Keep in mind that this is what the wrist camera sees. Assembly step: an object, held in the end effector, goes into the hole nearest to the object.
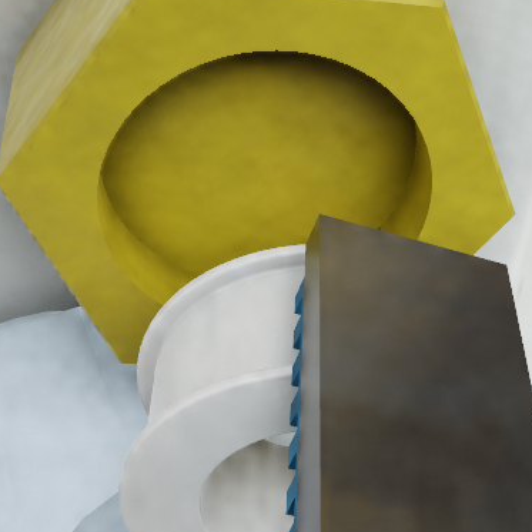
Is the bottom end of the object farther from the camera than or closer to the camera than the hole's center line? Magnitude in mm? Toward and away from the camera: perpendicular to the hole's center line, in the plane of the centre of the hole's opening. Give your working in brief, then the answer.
Leading end at (322, 379), hole at (267, 201)
Gap along the axis ≈ 22.8 mm
Pushed straight in, it lands at (296, 243)
Its miss has a component of 45.6 px farther from the camera
Scale that way ≈ 7.09 px/mm
Offset = 45.6 / 7.09 = 6.4 mm
Answer: 6.4 mm farther

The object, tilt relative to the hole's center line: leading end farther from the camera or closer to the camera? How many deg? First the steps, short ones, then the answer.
Leading end at (322, 379)
10 mm back along its center line: (323, 460)
If it were straight, that would be at (336, 454)
The difference has a component of 4.6 px farther from the camera
At about 7.3 px/mm, that's 4.6 / 7.3 = 0.6 mm
Its back end leans asin(0.6 / 10) = 3° that way, so its leading end points closer to the camera
Answer: 3° closer

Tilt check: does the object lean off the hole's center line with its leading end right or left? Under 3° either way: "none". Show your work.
Leading end at (322, 379)
10 mm back along its center line: (323, 460)
If it were straight, that would be at (336, 454)
The difference has a component of 14.3 px left
At about 10.77 px/mm, that's 14.3 / 10.77 = 1.3 mm
Its back end leans asin(1.3 / 10) = 7° that way, so its leading end points right
Answer: Right

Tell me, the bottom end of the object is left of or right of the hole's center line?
Right

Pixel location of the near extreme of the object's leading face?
(297, 243)

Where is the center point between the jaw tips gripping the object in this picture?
(321, 424)

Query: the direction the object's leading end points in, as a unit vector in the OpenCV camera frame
[0.00, -0.66, 0.75]
